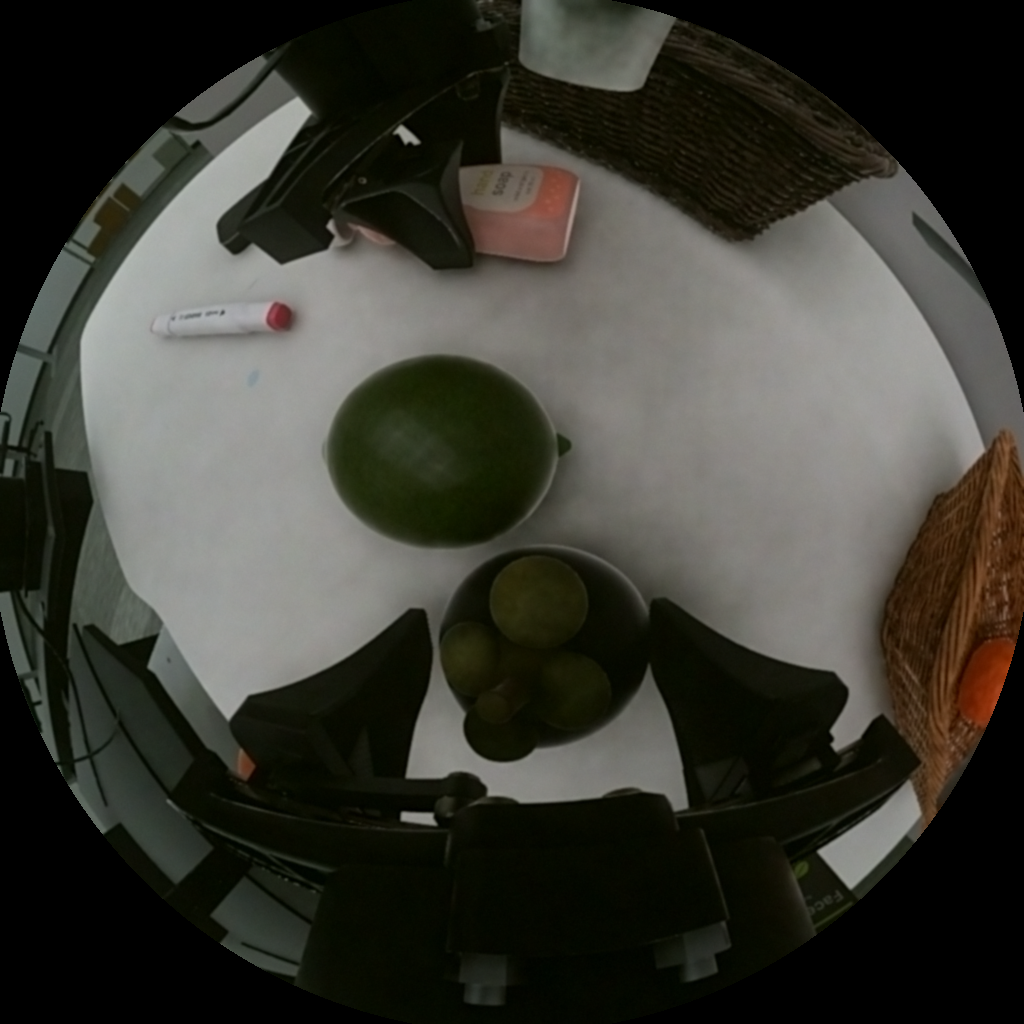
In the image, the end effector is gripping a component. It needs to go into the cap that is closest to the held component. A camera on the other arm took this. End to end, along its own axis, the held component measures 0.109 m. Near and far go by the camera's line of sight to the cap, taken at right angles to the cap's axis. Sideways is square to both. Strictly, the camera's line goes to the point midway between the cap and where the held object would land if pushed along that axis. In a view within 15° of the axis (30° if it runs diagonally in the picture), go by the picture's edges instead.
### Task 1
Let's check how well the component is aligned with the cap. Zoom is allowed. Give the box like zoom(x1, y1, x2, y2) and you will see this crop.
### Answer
zoom(300, 160, 400, 260)
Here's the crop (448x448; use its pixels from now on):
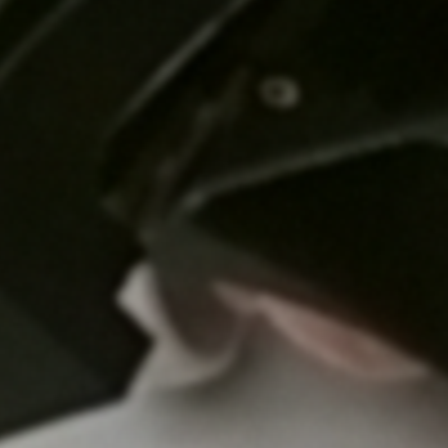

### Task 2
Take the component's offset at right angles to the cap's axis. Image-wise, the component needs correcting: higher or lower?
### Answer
Lower

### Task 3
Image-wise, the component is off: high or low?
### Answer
High

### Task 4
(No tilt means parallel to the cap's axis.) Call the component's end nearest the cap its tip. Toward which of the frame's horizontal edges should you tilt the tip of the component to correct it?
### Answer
Toward the bottom edge

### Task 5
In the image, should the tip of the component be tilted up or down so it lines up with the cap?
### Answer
down

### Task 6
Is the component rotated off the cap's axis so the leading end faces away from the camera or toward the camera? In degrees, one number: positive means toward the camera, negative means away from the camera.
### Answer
-12

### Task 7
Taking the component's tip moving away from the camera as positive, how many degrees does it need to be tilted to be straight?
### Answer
-12°
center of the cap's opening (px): (197,268)
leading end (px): (249,236)
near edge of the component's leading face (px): (203,246)
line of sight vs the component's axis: 57 deg
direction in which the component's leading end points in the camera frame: [-0.97, -0.22, 0.05]
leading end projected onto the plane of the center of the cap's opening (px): (195,252)
